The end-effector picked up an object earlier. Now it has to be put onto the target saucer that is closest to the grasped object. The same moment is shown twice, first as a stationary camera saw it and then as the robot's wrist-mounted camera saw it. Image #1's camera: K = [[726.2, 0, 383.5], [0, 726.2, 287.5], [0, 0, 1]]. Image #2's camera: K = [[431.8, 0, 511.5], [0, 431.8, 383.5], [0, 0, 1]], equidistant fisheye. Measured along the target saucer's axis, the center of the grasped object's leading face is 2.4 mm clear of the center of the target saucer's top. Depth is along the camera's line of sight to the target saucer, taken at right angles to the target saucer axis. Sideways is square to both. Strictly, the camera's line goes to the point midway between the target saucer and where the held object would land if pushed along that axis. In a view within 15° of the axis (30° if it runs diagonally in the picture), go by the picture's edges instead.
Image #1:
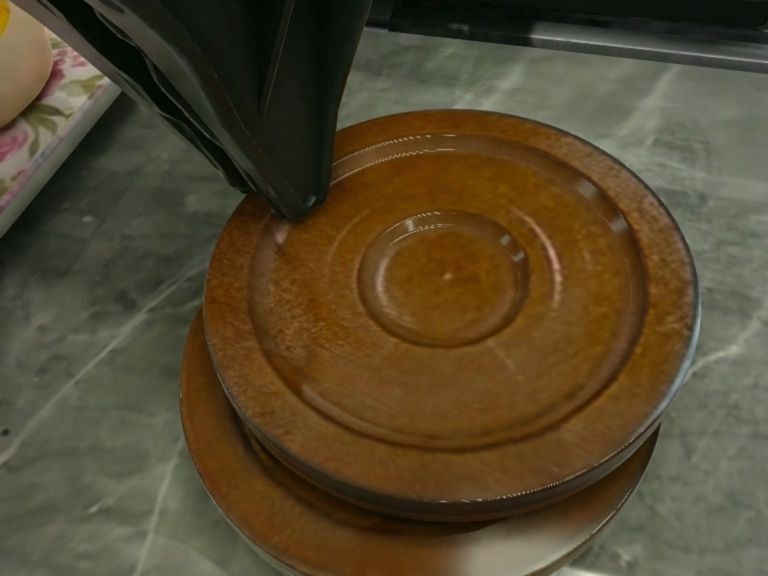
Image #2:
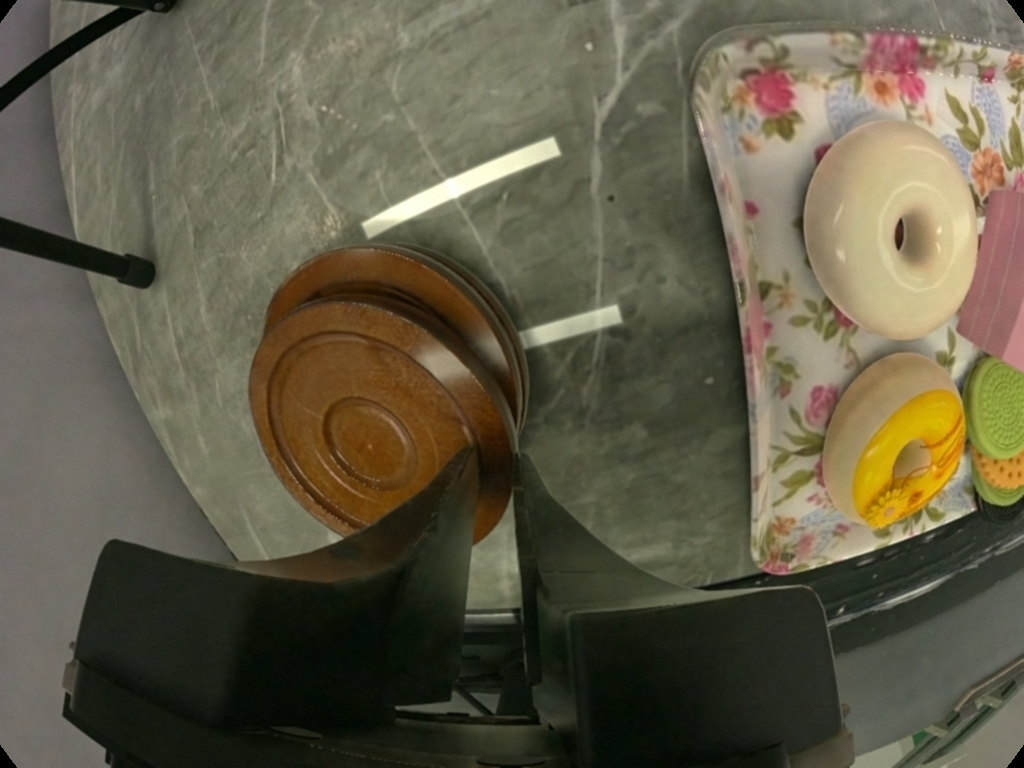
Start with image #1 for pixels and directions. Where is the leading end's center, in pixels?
(444, 296)

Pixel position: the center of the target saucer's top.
(416, 347)

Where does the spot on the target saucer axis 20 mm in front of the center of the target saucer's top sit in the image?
(413, 297)

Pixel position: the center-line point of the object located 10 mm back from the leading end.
(444, 270)

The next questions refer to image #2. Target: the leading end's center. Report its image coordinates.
(376, 435)

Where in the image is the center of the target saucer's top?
(370, 398)

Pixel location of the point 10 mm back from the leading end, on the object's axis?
(364, 448)

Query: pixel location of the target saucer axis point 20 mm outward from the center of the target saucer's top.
(343, 424)

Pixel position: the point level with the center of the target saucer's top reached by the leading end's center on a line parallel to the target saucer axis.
(379, 431)

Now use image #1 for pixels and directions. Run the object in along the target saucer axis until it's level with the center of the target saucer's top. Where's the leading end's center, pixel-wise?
(444, 301)

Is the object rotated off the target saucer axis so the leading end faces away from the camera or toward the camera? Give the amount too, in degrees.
0 deg

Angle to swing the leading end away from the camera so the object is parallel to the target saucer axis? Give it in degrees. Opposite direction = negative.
0

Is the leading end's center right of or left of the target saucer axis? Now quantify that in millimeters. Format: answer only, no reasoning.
7 mm right

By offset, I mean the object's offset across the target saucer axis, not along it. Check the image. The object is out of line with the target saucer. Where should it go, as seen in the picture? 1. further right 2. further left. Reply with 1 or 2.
2
